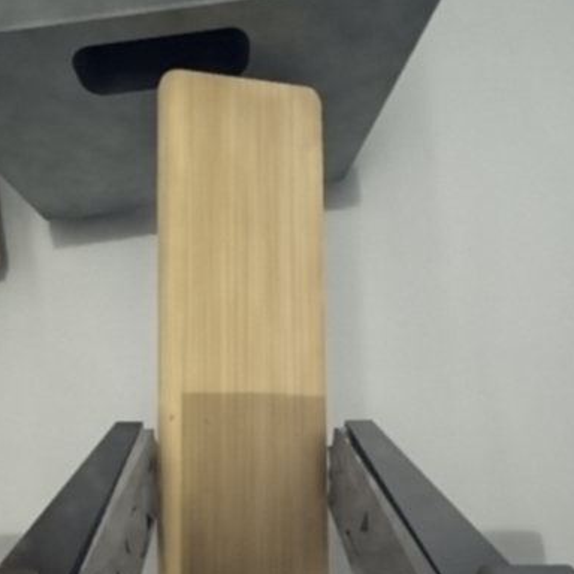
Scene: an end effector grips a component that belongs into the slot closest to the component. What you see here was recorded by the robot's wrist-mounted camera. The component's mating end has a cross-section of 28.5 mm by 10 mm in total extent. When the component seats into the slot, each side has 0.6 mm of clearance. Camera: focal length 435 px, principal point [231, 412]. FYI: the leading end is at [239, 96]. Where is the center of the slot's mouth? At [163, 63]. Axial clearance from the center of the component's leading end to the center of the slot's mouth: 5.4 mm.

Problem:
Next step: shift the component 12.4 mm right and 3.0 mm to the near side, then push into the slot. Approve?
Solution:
Not yet. That move goes the wrong way. Tilt the component's tail end 7° right and 5° to the far side, pivoting on its leading end. Turn it 10° counterclockwise, as seen from its tail end. Move the component 12.4 mm left and 3.0 mm to the near side. Then push it straight in.

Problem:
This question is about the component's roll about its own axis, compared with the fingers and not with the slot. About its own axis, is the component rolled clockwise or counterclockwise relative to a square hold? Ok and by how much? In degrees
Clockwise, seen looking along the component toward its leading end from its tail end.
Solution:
clockwise, 10°

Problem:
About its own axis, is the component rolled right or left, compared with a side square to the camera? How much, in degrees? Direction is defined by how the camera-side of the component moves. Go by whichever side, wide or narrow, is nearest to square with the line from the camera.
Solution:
right, 11°
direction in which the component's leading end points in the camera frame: [-0.01, -1.00, 0.05]
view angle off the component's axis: 51°
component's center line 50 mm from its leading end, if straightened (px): [277, 378]
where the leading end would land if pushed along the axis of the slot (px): [235, 65]
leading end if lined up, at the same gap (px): [167, 95]
